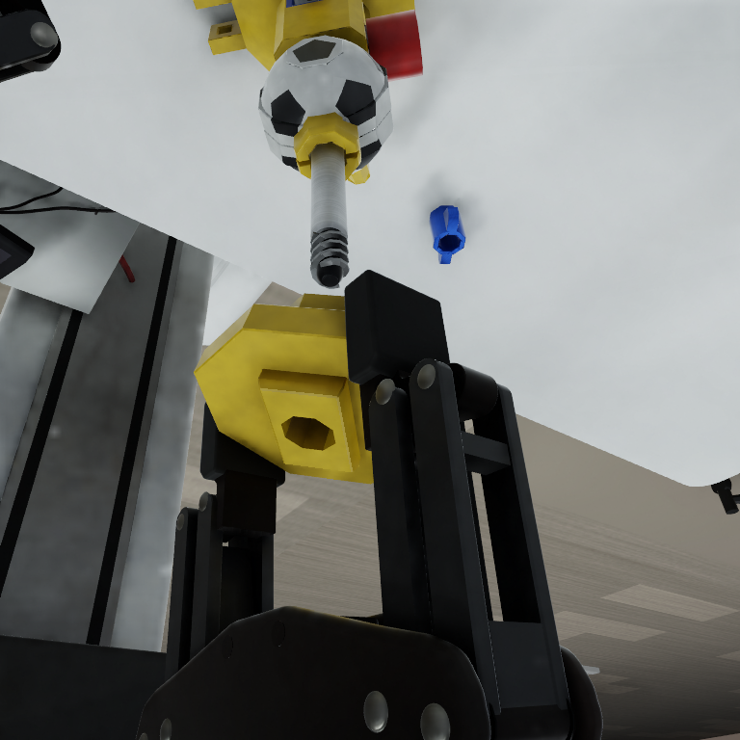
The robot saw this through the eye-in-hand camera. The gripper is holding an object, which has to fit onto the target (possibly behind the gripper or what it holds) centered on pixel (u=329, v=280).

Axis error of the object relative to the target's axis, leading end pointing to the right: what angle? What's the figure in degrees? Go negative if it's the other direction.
+15
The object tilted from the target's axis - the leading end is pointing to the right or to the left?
Right
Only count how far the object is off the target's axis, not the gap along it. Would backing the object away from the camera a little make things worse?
No
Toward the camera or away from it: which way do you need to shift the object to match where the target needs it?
Away
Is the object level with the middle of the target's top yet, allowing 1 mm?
No
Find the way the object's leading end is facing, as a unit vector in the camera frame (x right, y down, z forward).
[0.20, -0.74, 0.64]
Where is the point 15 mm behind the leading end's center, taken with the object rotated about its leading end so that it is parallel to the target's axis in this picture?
x=340, y=394
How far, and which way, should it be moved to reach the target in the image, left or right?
1.9 mm left
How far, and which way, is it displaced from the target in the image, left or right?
1.9 mm right
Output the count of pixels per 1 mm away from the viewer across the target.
2.8
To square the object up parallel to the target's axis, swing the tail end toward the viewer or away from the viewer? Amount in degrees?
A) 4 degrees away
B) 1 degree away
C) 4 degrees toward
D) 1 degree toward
A
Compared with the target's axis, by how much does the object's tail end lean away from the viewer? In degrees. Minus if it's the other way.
-4
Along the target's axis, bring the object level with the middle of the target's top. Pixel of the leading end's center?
x=336, y=263
